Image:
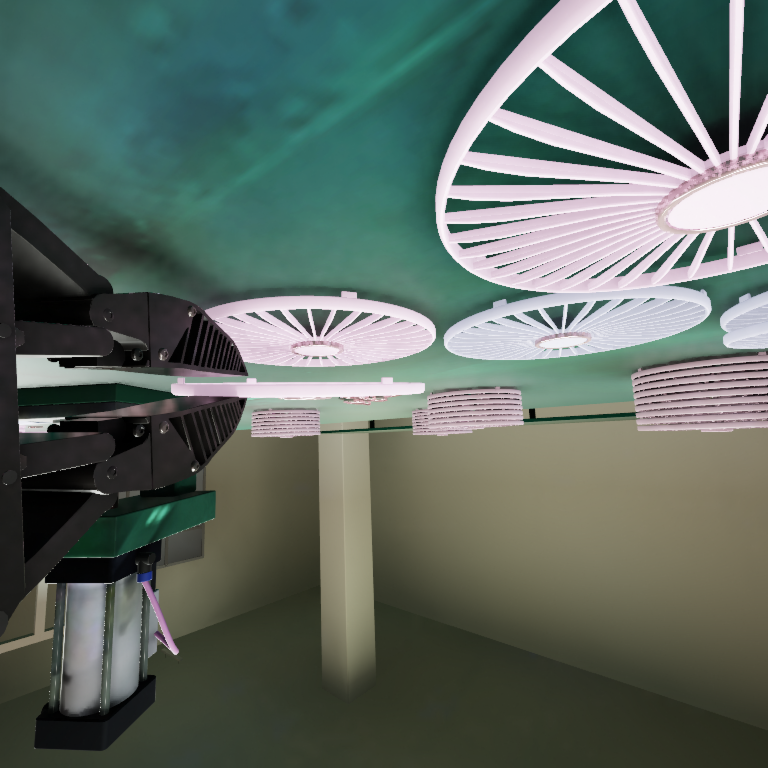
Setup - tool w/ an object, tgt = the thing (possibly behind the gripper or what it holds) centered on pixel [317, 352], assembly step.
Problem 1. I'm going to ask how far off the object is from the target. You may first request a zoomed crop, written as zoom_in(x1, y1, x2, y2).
zoom_in(110, 190, 460, 540)
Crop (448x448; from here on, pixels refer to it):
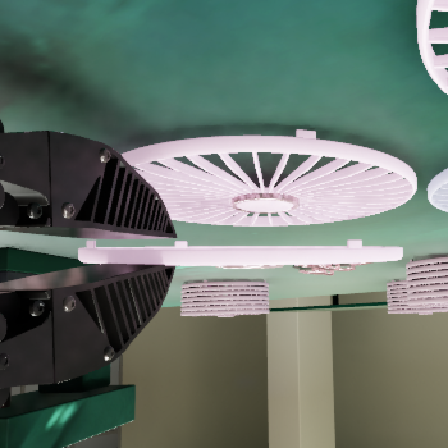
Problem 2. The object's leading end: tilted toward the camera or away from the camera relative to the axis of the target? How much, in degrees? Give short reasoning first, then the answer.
If it were straight, the object would be seen about 81° from end-on
It's seen about 90° from end-on
Its back end leans 90 - 81 = 9° away from the camera, so its leading end points toward the camera
=> Toward, 9°
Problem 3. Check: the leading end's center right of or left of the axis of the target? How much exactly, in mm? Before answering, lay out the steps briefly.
Leading end at (249, 240), target at (265, 207)
Gap along the axis ≈ 15.4 mm
Pushed straight on, it lands at (249, 208)
Its miss has a component of 15.4 px left
Scale that way ≈ 2.17 px/mm
Offset = 15.4 / 2.17 = 7.1 mm
=> Left, 7.1 mm
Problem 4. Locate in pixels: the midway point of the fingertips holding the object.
(138, 250)
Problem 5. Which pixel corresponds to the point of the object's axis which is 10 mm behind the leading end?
(250, 262)
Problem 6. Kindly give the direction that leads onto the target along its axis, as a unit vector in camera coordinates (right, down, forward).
[-0.04, -0.99, 0.13]
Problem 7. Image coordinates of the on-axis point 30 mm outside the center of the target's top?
(265, 271)
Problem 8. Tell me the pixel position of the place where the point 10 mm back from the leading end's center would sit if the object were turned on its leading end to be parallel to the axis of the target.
(250, 262)
